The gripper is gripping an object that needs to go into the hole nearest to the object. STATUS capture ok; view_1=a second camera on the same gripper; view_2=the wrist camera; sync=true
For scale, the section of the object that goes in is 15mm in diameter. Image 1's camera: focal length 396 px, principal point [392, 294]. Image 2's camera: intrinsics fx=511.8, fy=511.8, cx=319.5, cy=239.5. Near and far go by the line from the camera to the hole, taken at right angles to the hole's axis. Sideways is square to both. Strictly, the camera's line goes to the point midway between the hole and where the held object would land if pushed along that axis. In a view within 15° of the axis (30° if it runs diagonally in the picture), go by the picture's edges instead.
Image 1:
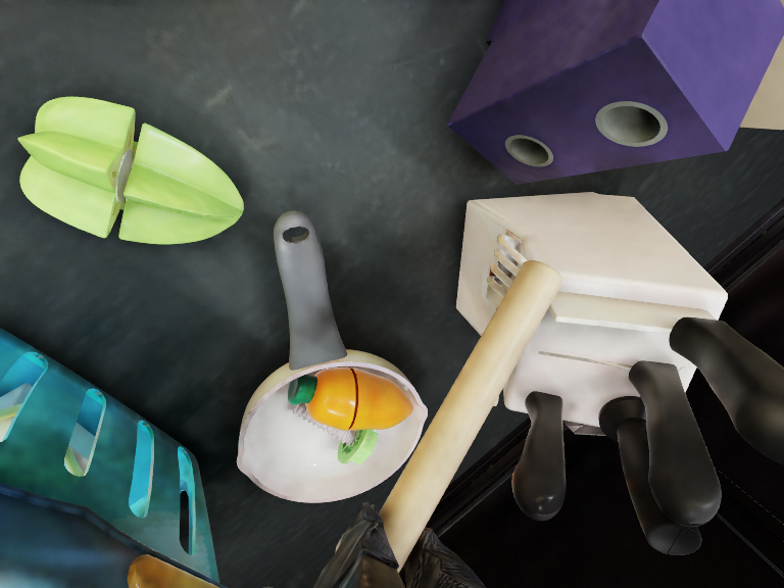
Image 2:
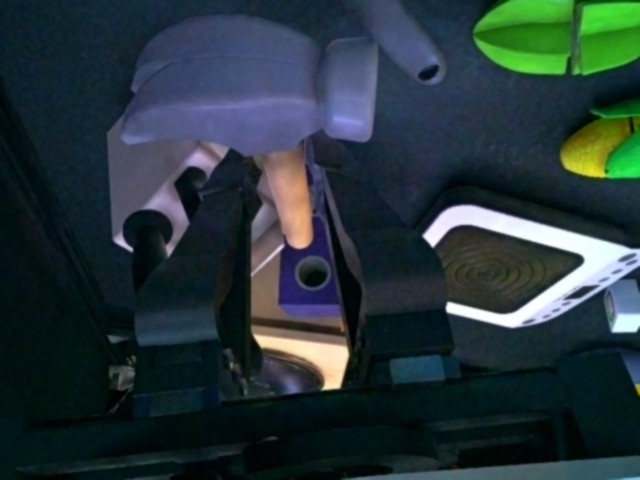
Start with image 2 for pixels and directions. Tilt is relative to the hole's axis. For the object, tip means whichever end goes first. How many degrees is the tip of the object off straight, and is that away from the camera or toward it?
2°, away from the camera
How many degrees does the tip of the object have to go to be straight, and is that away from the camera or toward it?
2°, toward the camera
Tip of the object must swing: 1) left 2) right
2
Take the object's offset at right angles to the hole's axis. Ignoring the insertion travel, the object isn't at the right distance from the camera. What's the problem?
It's too far from the camera.
